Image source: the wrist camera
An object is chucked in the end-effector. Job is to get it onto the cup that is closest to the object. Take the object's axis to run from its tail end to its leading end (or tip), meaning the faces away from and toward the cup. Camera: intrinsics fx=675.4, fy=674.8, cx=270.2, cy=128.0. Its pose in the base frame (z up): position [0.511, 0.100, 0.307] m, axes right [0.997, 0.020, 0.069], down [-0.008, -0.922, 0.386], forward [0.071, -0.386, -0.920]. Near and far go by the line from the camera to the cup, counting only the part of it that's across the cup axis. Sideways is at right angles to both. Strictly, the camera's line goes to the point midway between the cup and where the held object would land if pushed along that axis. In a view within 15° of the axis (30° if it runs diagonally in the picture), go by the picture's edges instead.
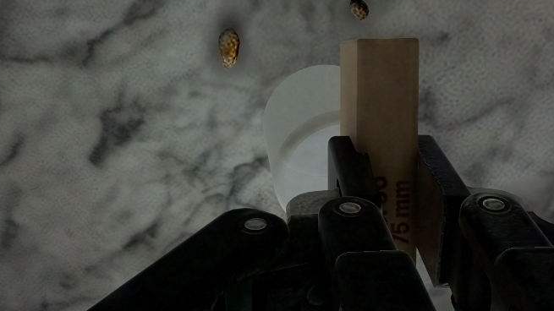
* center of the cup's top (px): [344, 179]
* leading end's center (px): [366, 179]
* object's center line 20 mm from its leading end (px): [382, 194]
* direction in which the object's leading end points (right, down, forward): [-0.06, -0.10, 0.99]
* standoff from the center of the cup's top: 27.6 mm
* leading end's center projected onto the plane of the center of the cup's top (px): [348, 139]
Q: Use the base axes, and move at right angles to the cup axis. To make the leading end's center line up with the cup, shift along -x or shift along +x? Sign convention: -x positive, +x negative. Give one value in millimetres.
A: 0.4
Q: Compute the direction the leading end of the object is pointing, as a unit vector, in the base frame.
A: [0.01, -0.29, -0.96]
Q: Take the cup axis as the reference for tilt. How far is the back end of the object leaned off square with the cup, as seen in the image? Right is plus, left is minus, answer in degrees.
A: 6°
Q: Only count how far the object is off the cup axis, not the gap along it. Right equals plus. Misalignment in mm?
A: 5.9 mm
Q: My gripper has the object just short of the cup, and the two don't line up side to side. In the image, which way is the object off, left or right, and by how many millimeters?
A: Right, 5.9 mm
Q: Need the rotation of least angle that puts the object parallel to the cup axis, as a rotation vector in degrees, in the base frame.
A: [17, 1, 0]
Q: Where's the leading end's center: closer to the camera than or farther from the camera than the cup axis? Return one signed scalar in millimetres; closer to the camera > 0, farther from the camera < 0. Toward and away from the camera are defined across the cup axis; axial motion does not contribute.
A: 12.7
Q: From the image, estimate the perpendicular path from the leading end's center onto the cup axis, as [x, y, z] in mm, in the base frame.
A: [-0.4, -14.0, 0.0]
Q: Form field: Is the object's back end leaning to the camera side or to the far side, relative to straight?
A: The back end leans 16° to the camera side.
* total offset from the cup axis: 14.0 mm
